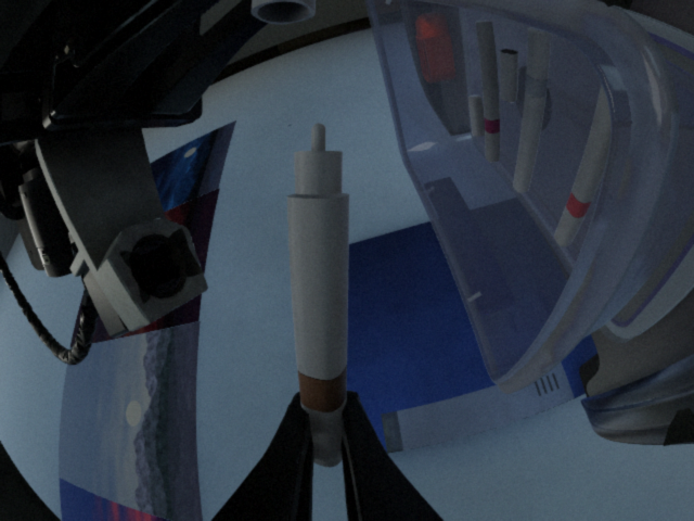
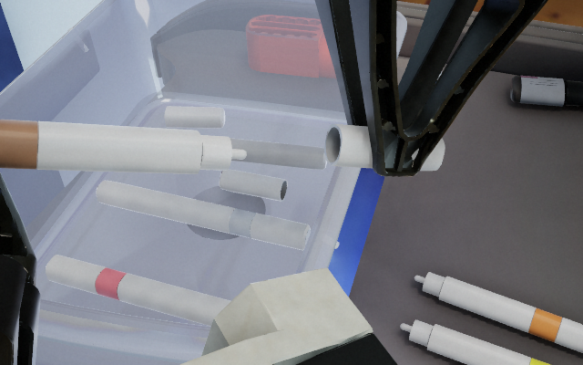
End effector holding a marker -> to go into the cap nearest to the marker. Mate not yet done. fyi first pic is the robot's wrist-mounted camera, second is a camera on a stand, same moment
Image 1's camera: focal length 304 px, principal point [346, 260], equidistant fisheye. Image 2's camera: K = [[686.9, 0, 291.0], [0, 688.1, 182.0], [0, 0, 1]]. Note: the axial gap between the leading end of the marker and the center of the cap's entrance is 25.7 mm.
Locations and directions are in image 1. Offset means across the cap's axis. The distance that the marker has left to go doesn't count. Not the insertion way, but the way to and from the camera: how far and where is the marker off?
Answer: 1 mm too far from the camera
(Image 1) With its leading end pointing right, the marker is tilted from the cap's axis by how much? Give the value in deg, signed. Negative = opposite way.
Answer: 1
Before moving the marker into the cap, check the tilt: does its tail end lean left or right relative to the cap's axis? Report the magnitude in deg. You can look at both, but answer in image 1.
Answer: Left, 1 degree
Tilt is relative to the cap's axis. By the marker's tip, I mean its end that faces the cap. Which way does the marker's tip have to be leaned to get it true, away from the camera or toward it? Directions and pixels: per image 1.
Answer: Toward
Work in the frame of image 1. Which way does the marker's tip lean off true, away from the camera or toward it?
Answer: Away
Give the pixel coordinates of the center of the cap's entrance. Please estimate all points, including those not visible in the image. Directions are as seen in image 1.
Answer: [283, 12]
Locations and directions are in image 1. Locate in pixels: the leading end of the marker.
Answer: [318, 123]
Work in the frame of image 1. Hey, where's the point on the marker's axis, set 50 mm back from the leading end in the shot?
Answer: [321, 332]
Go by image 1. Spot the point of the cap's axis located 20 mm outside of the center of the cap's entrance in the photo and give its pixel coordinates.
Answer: [280, 96]
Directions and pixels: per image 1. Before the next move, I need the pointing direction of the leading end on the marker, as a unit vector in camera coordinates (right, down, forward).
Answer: [0.01, -0.95, -0.32]
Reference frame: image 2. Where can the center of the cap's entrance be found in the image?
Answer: [333, 144]
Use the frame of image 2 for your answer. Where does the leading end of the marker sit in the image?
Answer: [246, 154]
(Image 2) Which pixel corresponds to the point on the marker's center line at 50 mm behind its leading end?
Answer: [76, 146]
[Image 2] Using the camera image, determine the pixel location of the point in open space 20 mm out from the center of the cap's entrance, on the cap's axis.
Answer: [272, 140]
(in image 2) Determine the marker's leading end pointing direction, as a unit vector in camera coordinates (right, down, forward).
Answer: [0.93, 0.03, 0.38]
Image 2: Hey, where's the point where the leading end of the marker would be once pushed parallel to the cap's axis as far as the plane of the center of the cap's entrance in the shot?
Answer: [323, 159]
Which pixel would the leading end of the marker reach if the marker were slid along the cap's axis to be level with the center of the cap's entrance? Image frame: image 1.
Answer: [320, 15]
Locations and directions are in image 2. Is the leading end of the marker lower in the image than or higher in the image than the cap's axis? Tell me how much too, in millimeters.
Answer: Lower, 5 mm
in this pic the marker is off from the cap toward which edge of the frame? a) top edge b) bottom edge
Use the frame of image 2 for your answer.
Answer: b
